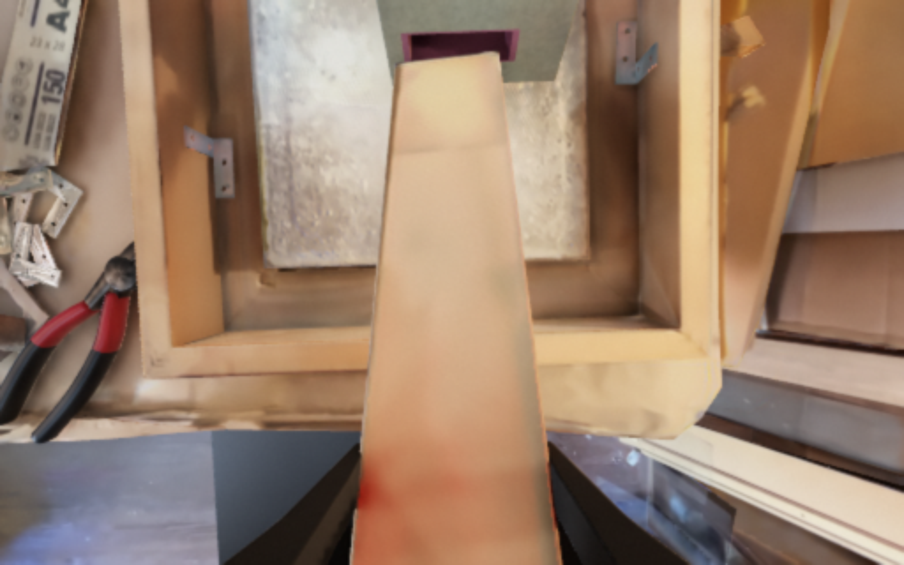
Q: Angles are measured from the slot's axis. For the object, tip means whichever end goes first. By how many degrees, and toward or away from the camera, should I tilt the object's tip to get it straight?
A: 15 degrees, toward the camera.

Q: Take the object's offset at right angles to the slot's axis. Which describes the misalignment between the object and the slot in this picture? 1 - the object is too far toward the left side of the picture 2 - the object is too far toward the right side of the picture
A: 1

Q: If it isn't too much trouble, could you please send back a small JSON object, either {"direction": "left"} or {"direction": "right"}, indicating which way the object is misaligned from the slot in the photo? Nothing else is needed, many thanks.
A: {"direction": "left"}

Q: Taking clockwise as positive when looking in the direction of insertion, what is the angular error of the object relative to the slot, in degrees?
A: -5°

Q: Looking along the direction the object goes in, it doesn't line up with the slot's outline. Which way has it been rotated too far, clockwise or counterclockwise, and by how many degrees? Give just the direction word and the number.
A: counterclockwise 5

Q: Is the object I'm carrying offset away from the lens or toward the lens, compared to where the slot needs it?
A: It's offset away from the lens.

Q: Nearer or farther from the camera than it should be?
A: farther

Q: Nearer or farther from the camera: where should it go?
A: nearer

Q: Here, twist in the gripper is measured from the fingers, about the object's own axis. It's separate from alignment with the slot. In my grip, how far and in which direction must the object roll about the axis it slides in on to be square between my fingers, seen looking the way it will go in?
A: 5° clockwise

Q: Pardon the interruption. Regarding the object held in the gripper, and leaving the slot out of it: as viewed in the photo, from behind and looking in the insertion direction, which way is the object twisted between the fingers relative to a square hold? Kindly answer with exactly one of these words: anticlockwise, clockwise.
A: anticlockwise

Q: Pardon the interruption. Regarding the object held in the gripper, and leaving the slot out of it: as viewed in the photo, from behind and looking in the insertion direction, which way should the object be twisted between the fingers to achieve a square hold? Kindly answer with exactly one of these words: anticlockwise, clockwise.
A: clockwise
